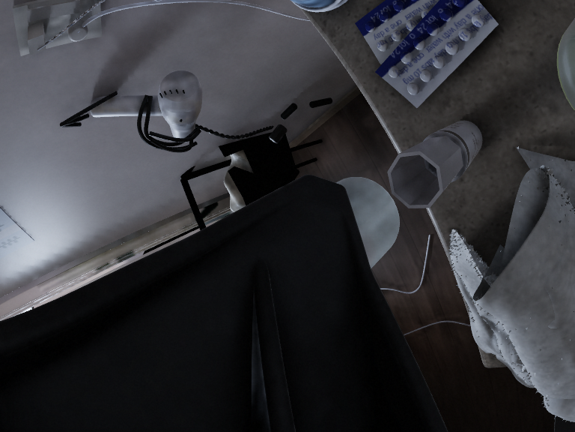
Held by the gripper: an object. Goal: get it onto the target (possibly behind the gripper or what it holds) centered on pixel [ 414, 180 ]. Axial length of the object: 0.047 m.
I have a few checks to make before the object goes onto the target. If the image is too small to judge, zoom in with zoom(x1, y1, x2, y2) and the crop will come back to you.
zoom(260, 100, 460, 300)
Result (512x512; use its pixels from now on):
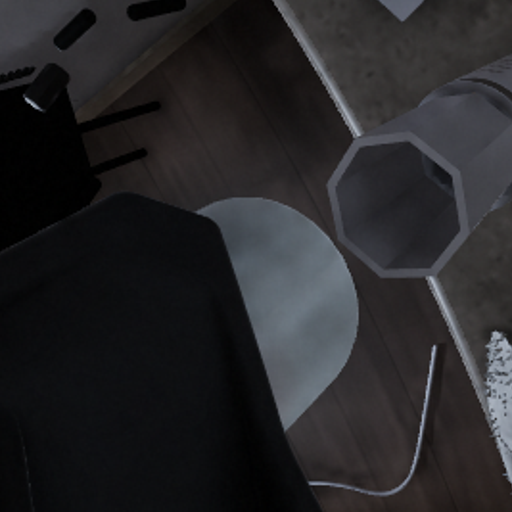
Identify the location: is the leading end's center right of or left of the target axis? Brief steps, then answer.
Leading end at (266, 295), target at (396, 207)
Gap along the axis ≈ 23.2 mm
Pushed straight on, it lands at (335, 243)
Its miss has a component of 52.9 px left
Scale that way ≈ 5.88 px/mm
Offset = 52.9 / 5.88 = 9.0 mm
Final answer: Left
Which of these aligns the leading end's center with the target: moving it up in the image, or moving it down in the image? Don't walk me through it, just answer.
Up
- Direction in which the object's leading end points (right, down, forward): [0.68, -0.36, 0.64]
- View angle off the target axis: 26°
